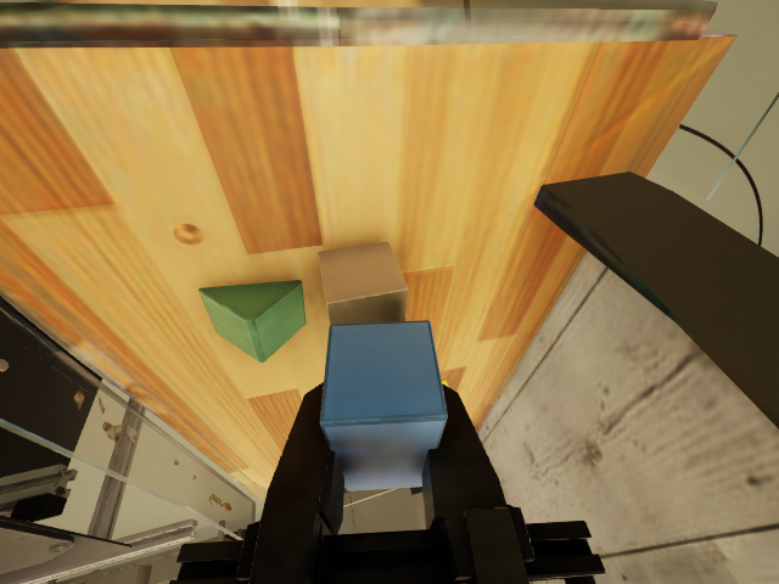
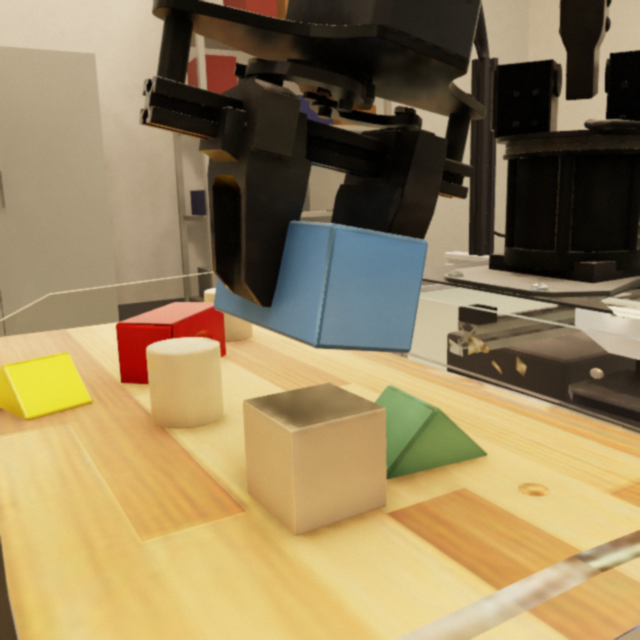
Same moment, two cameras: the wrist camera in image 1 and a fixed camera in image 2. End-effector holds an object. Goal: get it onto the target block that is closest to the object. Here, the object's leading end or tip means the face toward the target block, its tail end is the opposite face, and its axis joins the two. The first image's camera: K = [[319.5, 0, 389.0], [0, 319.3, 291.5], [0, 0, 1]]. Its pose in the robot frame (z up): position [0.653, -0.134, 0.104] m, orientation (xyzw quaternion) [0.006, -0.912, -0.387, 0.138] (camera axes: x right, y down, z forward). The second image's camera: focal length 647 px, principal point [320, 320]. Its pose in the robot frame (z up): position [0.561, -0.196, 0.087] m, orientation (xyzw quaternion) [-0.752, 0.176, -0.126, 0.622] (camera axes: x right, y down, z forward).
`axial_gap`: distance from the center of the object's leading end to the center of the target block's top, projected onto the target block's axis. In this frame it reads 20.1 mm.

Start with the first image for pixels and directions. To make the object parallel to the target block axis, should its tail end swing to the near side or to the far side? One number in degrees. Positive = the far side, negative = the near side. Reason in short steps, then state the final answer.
If it were straight, the object would be seen about 62° from end-on
It's seen about 61° from end-on
Its tail end leans 62 - 61 = 1° to the near side, so its leading end points to the far side
Final answer: 1
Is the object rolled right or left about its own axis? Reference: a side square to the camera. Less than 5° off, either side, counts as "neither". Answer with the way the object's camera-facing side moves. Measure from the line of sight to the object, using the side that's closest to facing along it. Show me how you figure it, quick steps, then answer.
Across its leading end, its midline runs from [340, 376] to [422, 372]
Square to the camera, that would run from [340, 376] to [422, 372]
So it's rolled about 0°
Final answer: neither
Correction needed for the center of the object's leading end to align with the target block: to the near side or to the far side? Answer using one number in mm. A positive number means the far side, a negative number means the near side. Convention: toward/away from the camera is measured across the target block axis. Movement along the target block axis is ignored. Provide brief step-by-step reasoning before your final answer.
The first image: leading end at [381, 374], target block at [369, 322]
The second image: leading end at [302, 329], target block at [312, 403]
Let g be the gap along the axis, d the offset away from the first image's camera, and s the offset to the right in the first image
s ≈ -0.6 mm
In the first image it looks 18.6 mm out along the axis: 0.8 g + 0.61 d = 18.6
In the second image it looks -2.1 mm across the axis (right is positive): -0.6 d - 0.8 s = -2.1
Solving: g = 20.0 mm, d = 4.3 mm
Final answer: -4.3
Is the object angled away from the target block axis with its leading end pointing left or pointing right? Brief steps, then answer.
Leading end at [381, 374]
20 mm back along its center line: [384, 433]
If it were straight, that would be at [397, 431]
The difference has a component of 12.6 px left
At about 3.27 px/mm, that's 12.6 / 3.27 = 3.9 mm
Its tail end leans asin(3.9 / 20) = 11° that way, so its leading end points right
Final answer: Right
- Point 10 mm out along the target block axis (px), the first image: [375, 344]
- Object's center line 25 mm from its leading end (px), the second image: [315, 239]
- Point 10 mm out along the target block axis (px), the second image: [310, 368]
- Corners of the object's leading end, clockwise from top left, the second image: [211, 309], [293, 316], [411, 354], [314, 349]
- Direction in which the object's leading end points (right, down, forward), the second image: [-0.14, 0.98, 0.10]
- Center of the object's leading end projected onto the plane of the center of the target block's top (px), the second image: [304, 399]
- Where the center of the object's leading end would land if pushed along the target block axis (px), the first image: [370, 329]
